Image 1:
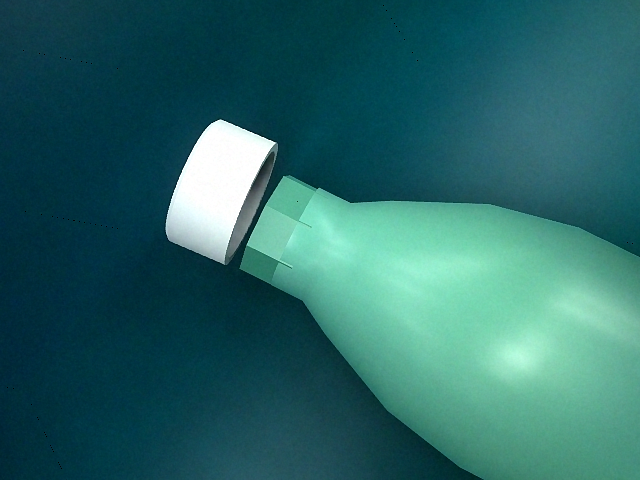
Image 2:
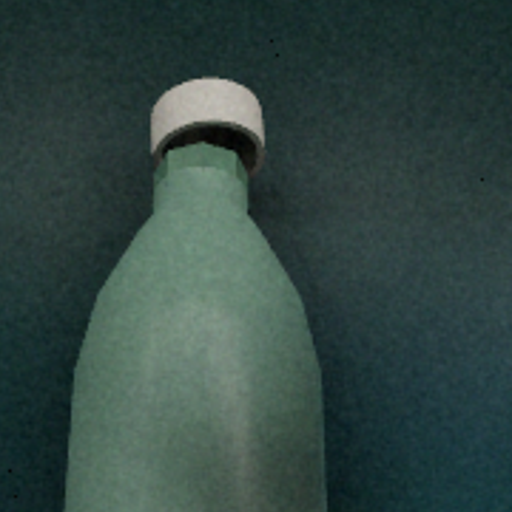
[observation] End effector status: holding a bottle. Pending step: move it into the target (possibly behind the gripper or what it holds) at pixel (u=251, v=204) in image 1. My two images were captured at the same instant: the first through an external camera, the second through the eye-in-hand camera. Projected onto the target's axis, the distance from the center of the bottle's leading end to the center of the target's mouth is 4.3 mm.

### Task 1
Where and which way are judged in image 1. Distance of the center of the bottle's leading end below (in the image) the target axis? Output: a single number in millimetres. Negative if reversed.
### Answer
+2.4
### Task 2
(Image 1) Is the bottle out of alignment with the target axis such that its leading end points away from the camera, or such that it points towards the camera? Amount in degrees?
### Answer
1° away
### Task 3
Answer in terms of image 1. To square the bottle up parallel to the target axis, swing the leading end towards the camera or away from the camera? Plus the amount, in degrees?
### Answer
1° towards
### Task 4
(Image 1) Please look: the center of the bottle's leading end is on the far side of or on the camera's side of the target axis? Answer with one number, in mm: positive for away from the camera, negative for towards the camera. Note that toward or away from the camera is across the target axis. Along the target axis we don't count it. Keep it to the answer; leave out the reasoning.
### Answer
+0.3
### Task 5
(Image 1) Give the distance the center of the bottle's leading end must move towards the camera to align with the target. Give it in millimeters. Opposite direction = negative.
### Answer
+0.3
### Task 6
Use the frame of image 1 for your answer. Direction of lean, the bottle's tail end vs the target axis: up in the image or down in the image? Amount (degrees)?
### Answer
3° down
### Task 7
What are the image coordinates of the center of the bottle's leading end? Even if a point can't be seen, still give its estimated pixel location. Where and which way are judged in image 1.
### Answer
[264, 221]
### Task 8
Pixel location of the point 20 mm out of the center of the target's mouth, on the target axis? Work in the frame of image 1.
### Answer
[331, 238]
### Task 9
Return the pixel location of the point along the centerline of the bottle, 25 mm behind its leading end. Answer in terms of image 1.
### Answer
[362, 269]
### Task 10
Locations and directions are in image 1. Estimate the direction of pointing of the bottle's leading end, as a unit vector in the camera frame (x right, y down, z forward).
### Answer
[-0.90, -0.44, 0.05]
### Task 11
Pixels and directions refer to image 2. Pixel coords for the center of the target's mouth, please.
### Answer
[208, 158]
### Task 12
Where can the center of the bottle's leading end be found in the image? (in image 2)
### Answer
[201, 173]
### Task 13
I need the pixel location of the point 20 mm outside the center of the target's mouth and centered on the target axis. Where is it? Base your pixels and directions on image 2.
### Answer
[212, 219]
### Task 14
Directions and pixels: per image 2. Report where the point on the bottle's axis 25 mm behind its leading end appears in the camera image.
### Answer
[199, 250]
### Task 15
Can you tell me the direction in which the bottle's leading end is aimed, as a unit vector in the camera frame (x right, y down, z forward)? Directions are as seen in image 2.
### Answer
[0.03, -0.91, 0.41]
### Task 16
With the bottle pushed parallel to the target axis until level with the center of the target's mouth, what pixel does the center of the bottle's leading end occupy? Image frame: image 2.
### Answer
[200, 160]
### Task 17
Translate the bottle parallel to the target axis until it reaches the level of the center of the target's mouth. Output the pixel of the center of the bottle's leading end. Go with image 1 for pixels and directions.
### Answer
[247, 214]
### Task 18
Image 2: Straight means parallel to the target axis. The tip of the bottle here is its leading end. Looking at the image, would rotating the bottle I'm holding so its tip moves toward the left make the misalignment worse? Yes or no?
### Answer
No
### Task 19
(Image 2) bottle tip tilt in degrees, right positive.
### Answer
4
